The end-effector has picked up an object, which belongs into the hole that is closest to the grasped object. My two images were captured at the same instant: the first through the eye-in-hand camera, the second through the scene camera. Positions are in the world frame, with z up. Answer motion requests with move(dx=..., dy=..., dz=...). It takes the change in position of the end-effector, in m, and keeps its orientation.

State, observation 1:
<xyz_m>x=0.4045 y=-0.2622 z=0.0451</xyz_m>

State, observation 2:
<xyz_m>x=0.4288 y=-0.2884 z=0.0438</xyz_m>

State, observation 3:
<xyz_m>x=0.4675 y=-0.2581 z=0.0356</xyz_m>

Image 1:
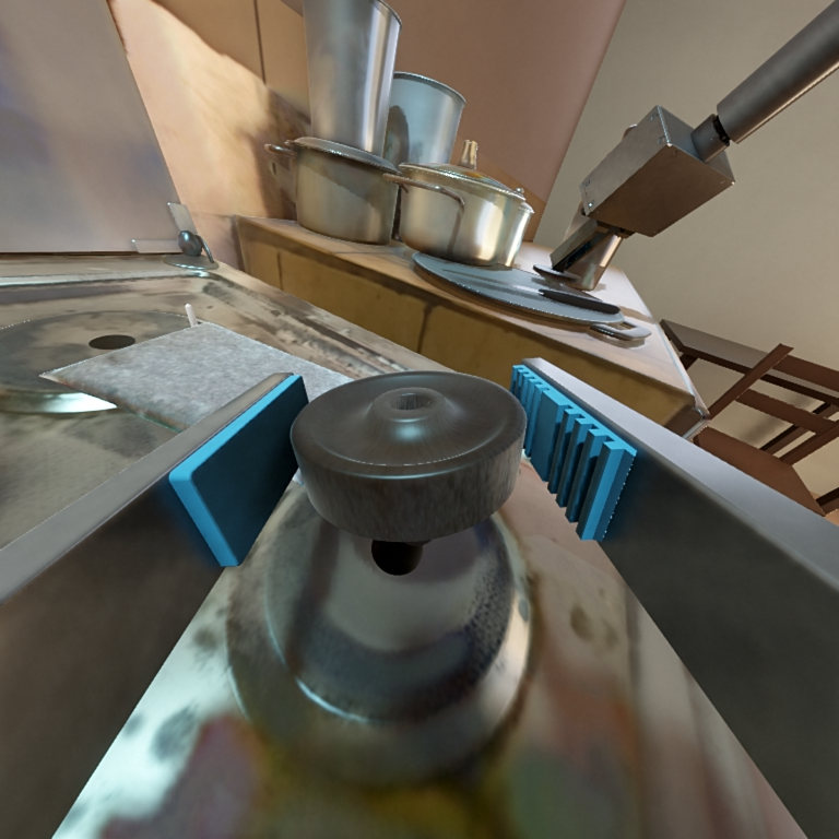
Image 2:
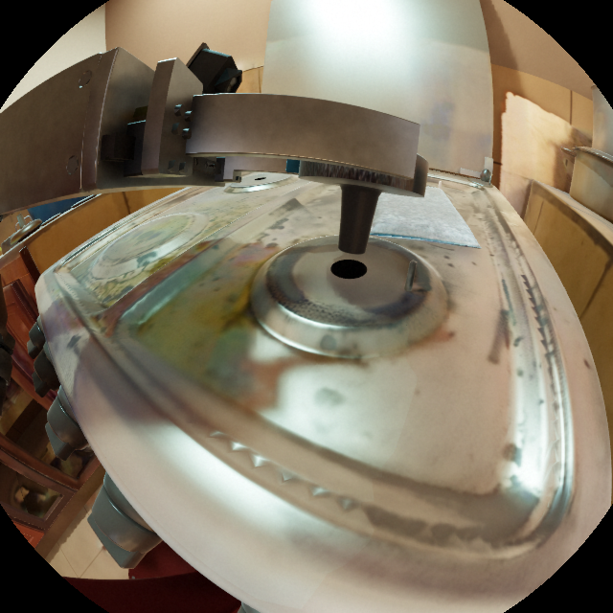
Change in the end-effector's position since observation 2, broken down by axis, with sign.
x=0.0387 y=0.0303 z=-0.0082
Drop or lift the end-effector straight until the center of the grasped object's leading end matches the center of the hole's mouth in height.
move(dx=0.0000, dy=0.0000, dz=-0.0143)
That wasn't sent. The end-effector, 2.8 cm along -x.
move(dx=-0.0280, dy=0.0000, dz=0.0000)
